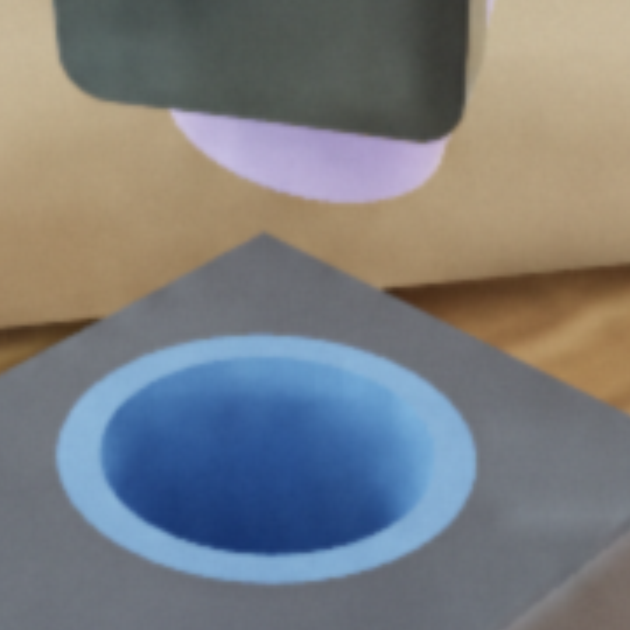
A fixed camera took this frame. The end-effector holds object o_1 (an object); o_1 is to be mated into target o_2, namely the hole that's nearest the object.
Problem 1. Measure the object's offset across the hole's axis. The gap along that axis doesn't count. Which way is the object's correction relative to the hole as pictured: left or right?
Left
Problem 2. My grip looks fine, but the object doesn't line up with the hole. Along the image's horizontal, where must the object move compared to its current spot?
To the left of it.
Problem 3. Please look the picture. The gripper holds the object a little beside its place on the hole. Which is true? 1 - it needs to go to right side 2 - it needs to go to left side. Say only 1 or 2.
2
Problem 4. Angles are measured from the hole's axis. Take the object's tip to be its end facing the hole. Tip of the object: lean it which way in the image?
Right
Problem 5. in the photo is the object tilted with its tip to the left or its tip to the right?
left
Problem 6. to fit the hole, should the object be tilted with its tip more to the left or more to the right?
right
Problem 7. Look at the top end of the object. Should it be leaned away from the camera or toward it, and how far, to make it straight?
Away from the camera, 3 degrees
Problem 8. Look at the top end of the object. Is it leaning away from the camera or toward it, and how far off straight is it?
Toward the camera, 3 degrees
